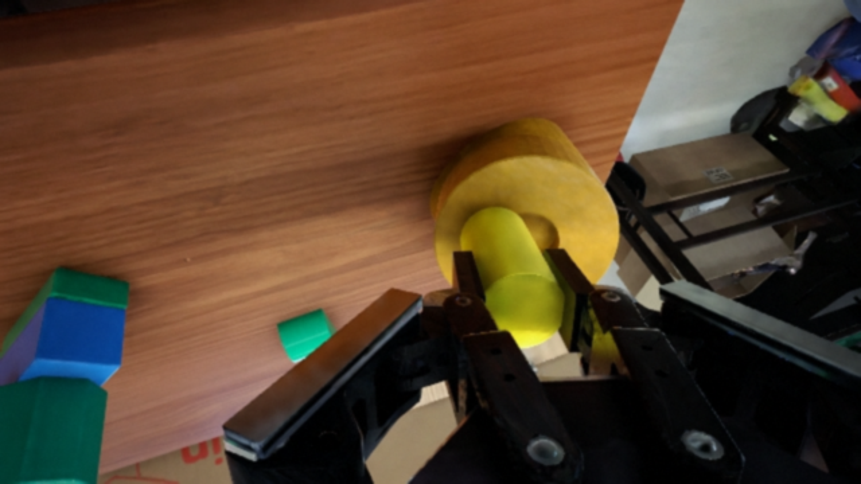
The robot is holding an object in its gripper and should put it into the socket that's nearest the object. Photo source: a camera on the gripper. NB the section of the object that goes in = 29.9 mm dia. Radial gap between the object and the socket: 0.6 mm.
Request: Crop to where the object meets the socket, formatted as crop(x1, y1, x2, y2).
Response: crop(410, 160, 620, 370)
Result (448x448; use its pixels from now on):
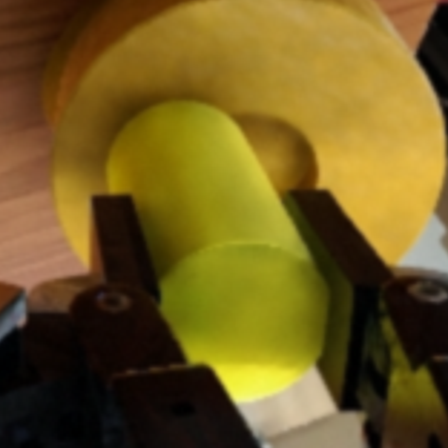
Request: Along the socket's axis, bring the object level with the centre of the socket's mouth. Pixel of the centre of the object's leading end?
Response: (177, 160)
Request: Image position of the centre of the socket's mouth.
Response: (244, 178)
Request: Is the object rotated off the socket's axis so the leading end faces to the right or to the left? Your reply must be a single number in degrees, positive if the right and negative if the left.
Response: -6
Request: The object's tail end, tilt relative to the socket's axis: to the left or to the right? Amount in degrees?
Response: right, 6°
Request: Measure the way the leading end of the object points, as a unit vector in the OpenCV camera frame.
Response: [-0.02, -0.43, 0.90]
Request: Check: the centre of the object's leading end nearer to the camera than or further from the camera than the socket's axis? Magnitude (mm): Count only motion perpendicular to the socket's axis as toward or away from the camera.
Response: nearer, 7.1 mm
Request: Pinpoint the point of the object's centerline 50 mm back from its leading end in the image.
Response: (222, 295)
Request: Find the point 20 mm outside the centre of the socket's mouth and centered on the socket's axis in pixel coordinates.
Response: (255, 229)
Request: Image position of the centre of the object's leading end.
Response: (177, 166)
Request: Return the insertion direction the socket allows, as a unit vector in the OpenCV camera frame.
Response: [0.07, -0.49, 0.87]
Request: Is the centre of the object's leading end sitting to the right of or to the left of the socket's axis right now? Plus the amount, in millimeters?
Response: left, 13.2 mm
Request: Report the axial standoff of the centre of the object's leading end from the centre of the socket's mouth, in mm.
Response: 2.7 mm
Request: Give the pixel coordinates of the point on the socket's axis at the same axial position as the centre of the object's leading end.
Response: (245, 184)
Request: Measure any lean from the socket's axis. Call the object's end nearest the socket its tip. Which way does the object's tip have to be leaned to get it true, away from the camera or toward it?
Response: Toward
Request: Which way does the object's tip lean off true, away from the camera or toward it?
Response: Away
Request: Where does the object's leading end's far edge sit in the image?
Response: (189, 227)
